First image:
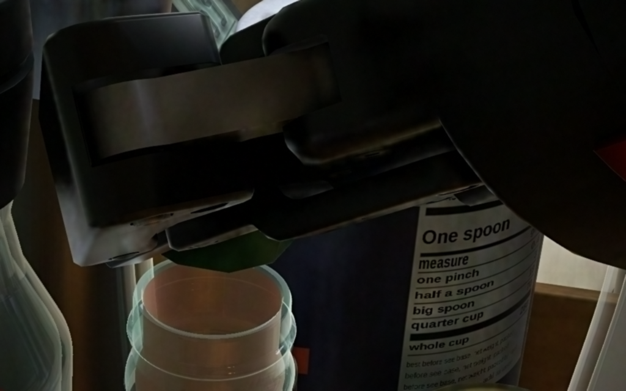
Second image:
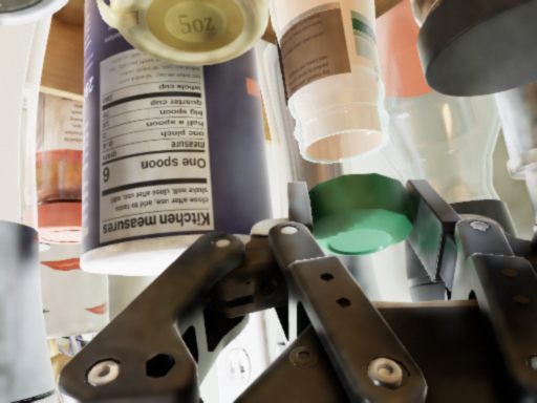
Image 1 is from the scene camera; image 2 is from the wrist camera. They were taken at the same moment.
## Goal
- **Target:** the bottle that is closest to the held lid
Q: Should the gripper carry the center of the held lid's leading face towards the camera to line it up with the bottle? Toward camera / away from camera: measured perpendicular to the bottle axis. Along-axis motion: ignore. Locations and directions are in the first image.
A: yes
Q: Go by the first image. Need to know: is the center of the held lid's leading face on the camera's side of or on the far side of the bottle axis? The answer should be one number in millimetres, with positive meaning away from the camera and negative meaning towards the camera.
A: 2
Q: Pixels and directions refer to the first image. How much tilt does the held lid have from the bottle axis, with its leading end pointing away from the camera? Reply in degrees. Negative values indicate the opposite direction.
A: 11
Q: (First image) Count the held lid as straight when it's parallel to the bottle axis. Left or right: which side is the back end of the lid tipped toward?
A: Right
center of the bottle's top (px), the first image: [212, 293]
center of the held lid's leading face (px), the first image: [205, 204]
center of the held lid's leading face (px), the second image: [353, 201]
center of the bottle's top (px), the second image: [344, 148]
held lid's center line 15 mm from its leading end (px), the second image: [358, 237]
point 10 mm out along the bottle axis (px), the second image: [347, 172]
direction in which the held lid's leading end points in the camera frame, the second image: [-0.02, -0.87, 0.49]
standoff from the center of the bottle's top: 21 mm
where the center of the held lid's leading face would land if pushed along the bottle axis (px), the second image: [345, 150]
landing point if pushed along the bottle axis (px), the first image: [203, 287]
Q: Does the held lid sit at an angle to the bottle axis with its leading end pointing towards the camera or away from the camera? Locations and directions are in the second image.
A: away
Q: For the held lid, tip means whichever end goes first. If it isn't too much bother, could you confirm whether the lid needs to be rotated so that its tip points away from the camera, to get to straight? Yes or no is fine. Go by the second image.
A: No
